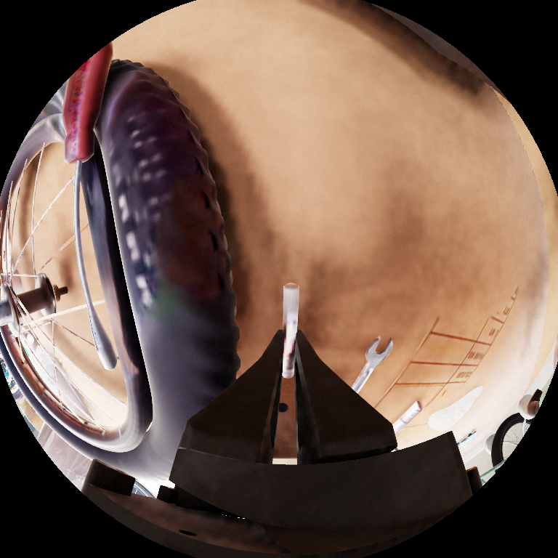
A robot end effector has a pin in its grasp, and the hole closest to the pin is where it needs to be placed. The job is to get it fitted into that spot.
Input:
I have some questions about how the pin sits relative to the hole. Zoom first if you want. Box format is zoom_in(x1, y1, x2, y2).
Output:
zoom_in(240, 310, 360, 430)
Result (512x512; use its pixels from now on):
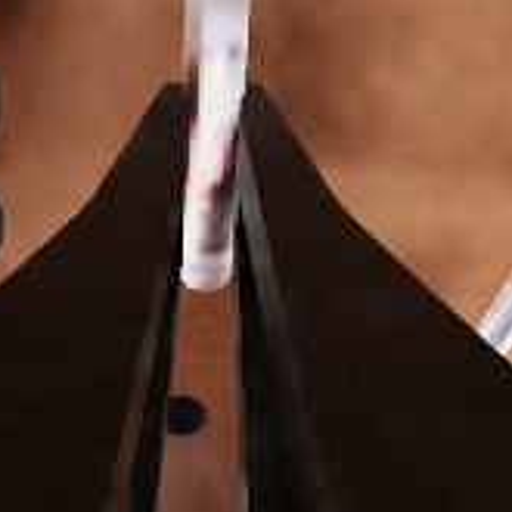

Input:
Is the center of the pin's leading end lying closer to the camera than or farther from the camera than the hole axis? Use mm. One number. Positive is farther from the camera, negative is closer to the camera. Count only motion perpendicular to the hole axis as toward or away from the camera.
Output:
8.8

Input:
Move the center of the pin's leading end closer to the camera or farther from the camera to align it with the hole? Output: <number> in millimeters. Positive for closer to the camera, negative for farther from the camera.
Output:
8.8

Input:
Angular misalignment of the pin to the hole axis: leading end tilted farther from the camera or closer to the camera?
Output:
Farther

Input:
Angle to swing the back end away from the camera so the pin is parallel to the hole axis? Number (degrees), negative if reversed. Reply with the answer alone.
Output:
6

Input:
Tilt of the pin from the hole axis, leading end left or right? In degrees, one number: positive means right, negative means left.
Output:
1

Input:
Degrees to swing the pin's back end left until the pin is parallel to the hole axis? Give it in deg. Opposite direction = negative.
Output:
-1

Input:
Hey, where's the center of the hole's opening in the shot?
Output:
[180, 415]

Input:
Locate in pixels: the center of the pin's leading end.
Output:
[205, 276]

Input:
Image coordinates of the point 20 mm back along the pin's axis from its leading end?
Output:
[209, 186]

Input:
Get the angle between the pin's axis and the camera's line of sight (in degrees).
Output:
38

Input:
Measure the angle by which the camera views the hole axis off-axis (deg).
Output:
35

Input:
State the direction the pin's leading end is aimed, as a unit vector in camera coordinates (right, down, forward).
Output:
[0.00, 0.91, 0.42]

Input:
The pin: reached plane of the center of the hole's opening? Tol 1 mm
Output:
No

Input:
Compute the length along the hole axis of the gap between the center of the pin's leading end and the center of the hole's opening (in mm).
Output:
25.4

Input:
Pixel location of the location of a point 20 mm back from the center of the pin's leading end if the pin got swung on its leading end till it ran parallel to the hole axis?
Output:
[212, 176]

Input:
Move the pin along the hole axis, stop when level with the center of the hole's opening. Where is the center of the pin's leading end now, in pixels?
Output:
[197, 375]

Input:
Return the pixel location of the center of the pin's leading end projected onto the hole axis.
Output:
[187, 318]
